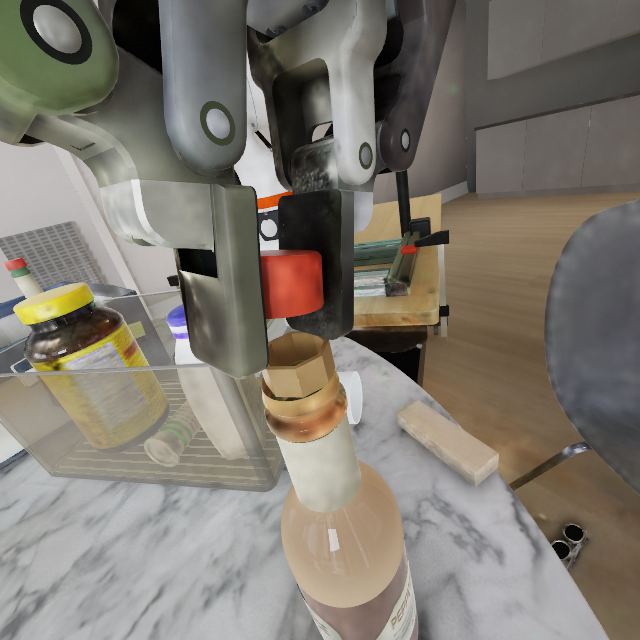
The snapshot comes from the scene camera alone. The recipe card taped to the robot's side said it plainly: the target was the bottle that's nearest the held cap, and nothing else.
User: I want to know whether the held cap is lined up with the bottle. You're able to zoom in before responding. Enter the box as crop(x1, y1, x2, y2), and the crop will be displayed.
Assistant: crop(200, 220, 420, 440)
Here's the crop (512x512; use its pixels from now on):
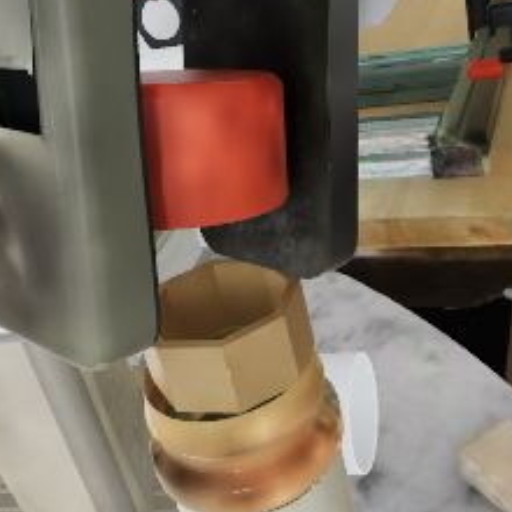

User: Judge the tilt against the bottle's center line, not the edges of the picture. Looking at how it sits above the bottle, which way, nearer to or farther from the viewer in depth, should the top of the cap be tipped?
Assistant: Toward the viewer

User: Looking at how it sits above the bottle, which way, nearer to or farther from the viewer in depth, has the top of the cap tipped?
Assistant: Away from the viewer

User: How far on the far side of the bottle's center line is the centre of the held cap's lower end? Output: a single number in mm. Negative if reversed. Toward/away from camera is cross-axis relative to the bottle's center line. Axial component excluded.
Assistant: -5

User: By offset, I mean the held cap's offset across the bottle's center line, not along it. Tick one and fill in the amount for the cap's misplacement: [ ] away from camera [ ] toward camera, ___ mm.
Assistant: Toward camera, 5 mm

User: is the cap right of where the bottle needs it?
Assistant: no
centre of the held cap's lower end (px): (177,199)
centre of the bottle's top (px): (216,298)
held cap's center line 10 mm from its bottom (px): (172,106)
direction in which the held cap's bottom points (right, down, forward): [0.02, 0.96, 0.27]
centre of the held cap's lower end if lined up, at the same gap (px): (182,182)
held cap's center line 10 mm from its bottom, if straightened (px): (151,112)
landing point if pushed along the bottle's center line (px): (213,320)
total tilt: 16°
